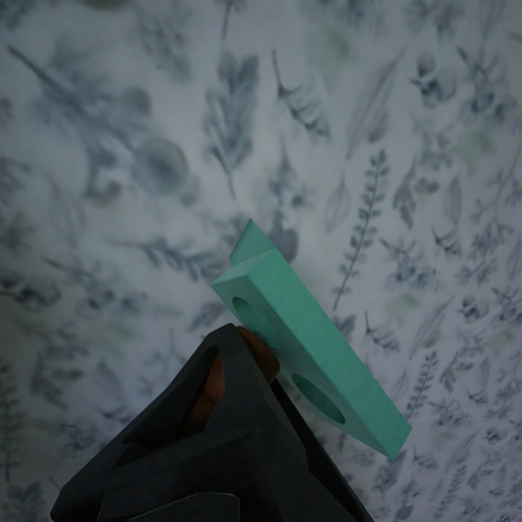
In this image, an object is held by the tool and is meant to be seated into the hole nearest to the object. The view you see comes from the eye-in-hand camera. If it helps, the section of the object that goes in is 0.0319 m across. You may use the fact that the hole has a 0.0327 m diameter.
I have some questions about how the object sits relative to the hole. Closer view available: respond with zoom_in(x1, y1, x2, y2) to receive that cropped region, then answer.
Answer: zoom_in(90, 260, 350, 520)
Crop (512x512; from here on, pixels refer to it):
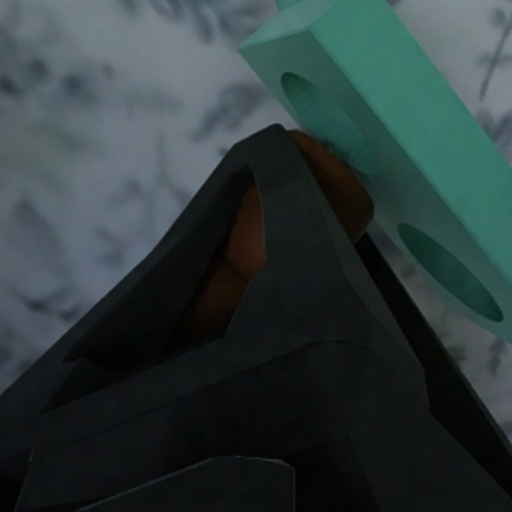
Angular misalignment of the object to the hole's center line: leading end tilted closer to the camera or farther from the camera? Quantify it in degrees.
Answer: 2 degrees closer
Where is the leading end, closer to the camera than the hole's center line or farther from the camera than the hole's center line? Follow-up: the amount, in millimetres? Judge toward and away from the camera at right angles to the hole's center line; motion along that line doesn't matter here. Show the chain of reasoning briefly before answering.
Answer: Leading end at [332, 168], hole at [328, 124]
Gap along the axis ≈ 3.8 mm
Pushed straight in, it lands at [342, 158]
Its miss has a component of 12.9 px farther from the camera
Scale that way ≈ 1.03 px/mm
Offset = 12.9 / 1.03 = 12.5 mm
=> 12.5 mm farther
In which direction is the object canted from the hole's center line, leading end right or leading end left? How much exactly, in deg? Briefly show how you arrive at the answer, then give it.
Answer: Leading end at [332, 168]
50 mm back along its center line: [180, 337]
If it were straight, that would be at [176, 334]
The difference has a component of 5.9 px right
At about 4.66 px/mm, that's 5.9 / 4.66 = 1.3 mm
Its tail end leans asin(1.3 / 50) = 1° that way, so its leading end points left
=> 1 degree left
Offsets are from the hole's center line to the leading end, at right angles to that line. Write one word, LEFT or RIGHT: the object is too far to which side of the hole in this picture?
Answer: RIGHT
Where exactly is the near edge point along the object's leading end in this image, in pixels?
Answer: [342, 161]
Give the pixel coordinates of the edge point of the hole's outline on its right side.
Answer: [377, 174]
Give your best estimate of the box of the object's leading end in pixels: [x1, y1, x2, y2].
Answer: [290, 125, 378, 211]
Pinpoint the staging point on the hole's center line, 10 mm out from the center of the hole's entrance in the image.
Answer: [298, 153]
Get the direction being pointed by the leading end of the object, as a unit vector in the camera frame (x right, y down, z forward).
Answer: [0.67, -0.64, 0.38]
